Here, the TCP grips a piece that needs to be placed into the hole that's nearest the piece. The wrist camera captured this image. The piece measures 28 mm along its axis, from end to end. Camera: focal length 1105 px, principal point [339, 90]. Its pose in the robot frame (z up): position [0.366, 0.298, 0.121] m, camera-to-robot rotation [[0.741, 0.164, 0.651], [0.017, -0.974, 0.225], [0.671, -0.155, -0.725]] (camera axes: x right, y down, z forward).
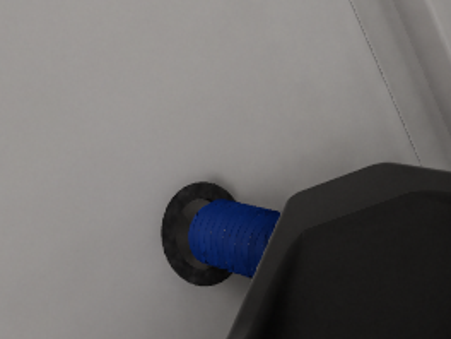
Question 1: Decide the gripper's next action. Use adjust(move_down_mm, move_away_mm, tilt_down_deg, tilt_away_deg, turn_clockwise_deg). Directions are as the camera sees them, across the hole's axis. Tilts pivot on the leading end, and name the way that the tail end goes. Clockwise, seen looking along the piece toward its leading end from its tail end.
adjust(0.1, 0.1, -12, 3, 0)
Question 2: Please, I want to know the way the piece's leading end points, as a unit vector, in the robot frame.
[0.02, 0.21, -0.98]
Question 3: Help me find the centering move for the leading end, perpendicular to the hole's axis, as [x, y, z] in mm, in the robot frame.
[0.1, -0.1, 0.0]
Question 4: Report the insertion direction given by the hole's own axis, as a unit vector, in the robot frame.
[0.00, 0.00, -1.00]
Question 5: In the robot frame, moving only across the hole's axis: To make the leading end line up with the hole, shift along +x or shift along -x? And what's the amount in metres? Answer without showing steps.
+x, 0.0001 m
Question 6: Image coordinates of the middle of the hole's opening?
[205, 233]
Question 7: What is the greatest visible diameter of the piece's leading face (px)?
67 px
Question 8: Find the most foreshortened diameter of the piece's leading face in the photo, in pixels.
55 px
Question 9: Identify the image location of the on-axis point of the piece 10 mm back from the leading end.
[264, 244]
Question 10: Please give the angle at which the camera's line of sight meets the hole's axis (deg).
35°
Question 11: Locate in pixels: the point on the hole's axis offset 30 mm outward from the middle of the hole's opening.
[373, 215]
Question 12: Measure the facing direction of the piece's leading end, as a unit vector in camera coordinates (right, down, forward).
[-0.64, -0.05, 0.77]
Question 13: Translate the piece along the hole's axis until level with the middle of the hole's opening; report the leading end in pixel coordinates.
[204, 232]
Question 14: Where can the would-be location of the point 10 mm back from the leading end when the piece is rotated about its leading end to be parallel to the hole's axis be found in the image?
[267, 226]
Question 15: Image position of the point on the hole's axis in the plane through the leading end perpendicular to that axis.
[216, 232]
